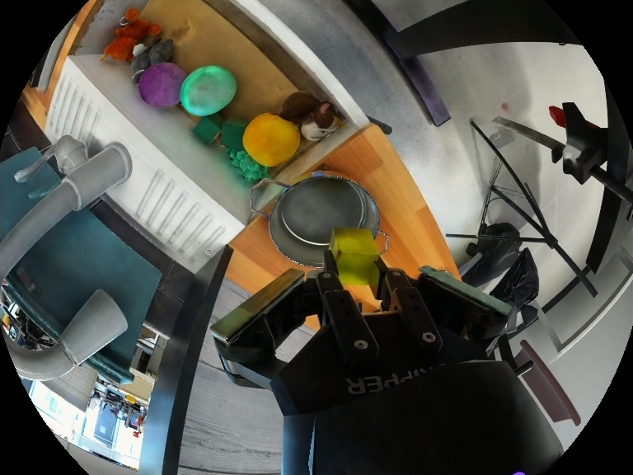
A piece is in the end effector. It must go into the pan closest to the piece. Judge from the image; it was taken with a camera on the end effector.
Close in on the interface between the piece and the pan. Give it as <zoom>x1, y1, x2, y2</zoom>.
<zoom>220, 150, 440, 370</zoom>
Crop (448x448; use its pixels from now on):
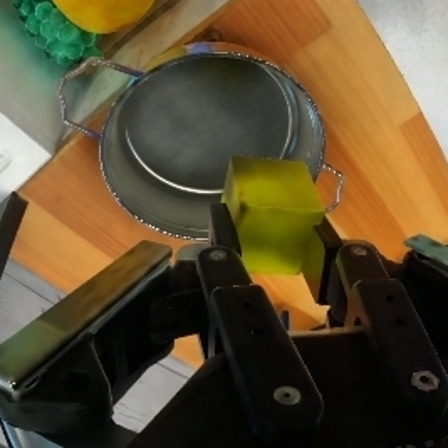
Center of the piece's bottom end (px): (259, 191)
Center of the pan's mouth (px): (214, 159)
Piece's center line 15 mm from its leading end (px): (266, 217)
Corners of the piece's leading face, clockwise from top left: (230, 153), (305, 161), (285, 223), (216, 219)
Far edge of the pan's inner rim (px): (230, 237)
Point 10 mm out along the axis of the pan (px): (215, 173)
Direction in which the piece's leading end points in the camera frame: [-0.05, -0.59, 0.81]
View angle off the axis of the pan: 35.0°
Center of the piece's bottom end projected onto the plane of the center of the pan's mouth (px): (249, 148)
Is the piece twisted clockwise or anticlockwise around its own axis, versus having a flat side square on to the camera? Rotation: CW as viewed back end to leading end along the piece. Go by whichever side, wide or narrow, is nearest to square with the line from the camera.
Clockwise
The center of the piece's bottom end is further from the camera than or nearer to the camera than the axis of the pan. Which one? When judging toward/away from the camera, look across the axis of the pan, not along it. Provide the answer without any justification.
Nearer
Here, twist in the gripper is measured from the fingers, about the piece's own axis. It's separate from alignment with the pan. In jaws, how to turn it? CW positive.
-6.6°
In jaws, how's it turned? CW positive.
+6.6°
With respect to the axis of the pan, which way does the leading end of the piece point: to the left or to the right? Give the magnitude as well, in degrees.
Left, 0.6°
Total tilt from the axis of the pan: 1.1°
